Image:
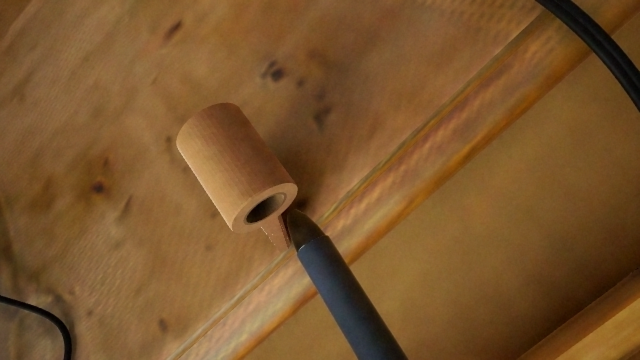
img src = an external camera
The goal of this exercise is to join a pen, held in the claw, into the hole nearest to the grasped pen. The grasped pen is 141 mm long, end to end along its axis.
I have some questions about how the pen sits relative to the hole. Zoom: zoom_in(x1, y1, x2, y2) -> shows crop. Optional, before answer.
zoom_in(200, 140, 400, 340)
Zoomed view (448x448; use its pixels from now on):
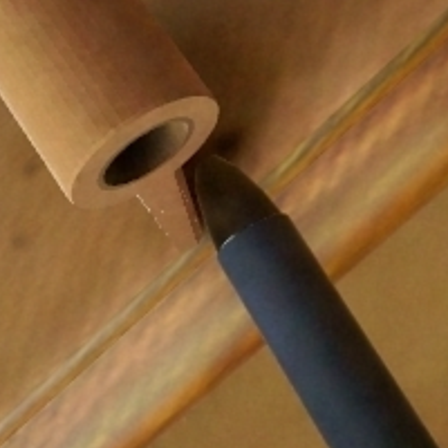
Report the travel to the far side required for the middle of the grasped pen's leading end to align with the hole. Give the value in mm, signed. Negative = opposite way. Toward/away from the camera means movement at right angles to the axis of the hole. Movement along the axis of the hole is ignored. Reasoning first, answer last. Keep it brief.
Leading end at (205, 162), hole at (146, 154)
Gap along the axis ≈ 2.4 mm
Pushed straight in, it lands at (195, 147)
Its miss has a component of 23.0 px to the far side
Scale that way ≈ 2.97 px/mm
Offset = 23.0 / 2.97 = 7.7 mm
Final answer: -7.7
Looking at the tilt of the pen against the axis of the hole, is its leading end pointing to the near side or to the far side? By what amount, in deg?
9° to the far side
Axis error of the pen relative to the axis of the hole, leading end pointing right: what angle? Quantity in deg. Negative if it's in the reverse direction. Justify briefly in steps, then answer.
Leading end at (205, 162)
30 mm back along its center line: (328, 359)
If it were straight, that would be at (347, 358)
The difference has a component of 16.9 px left
At about 8.75 px/mm, that's 16.9 / 8.75 = 1.9 mm
Its back end leans asin(1.9 / 30) = 4° that way, so its leading end points right
Final answer: 4
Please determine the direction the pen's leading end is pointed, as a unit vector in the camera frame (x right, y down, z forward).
[-0.49, -0.71, 0.51]
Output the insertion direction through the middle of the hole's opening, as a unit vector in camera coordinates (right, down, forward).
[-0.57, -0.74, 0.36]
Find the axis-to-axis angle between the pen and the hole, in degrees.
10
